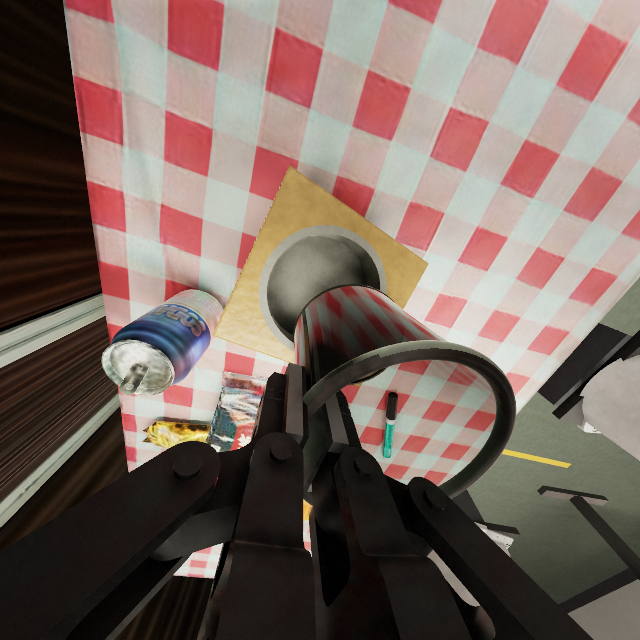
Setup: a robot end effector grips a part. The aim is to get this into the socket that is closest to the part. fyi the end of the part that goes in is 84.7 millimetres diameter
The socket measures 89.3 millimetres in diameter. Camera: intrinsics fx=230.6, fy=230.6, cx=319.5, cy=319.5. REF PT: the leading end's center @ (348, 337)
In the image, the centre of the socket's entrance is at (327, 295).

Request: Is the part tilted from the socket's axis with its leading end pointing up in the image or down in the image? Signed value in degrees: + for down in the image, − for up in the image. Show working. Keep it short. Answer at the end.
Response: Leading end at (348, 337)
50 mm back along its center line: (368, 377)
If it were straight, that would be at (384, 366)
The difference has a component of 9.0 px down in the image
At about 1.59 px/mm, that's 9.0 / 1.59 = 5.7 mm
Its back end leans asin(5.7 / 50) = 7° that way, so its leading end points up in the image
Answer: -7

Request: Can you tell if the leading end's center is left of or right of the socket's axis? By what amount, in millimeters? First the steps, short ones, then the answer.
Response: Leading end at (348, 337), socket at (327, 295)
Gap along the axis ≈ 10.9 mm
Pushed straight in, it lands at (343, 332)
Its miss has a component of 16.9 px right
Scale that way ≈ 1.21 px/mm
Offset = 16.9 / 1.21 = 14.0 mm
Answer: Right, 14.0 mm

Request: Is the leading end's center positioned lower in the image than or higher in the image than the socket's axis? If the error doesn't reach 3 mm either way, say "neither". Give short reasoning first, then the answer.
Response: Leading end at (348, 337), socket at (327, 295)
Gap along the axis ≈ 10.9 mm
Pushed straight in, it lands at (343, 332)
Its miss has a component of 38.1 px down in the image
Scale that way ≈ 1.24 px/mm
Offset = 38.1 / 1.24 = 30.7 mm
Answer: Lower

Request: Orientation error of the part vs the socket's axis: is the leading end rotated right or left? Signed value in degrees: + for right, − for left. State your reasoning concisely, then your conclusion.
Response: Leading end at (348, 337)
50 mm back along its center line: (368, 377)
If it were straight, that would be at (384, 366)
The difference has a component of 14.6 px left
At about 1.6 px/mm, that's 14.6 / 1.6 = 9.1 mm
Its back end leans asin(9.1 / 50) = 10° that way, so its leading end points right
Answer: 10

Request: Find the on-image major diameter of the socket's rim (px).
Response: 118 px

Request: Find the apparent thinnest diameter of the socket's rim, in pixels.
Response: 111 px

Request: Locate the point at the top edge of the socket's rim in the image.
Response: (327, 232)

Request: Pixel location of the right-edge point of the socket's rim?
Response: (380, 292)

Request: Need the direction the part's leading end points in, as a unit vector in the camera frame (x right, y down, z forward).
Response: [-0.10, -0.39, 0.92]
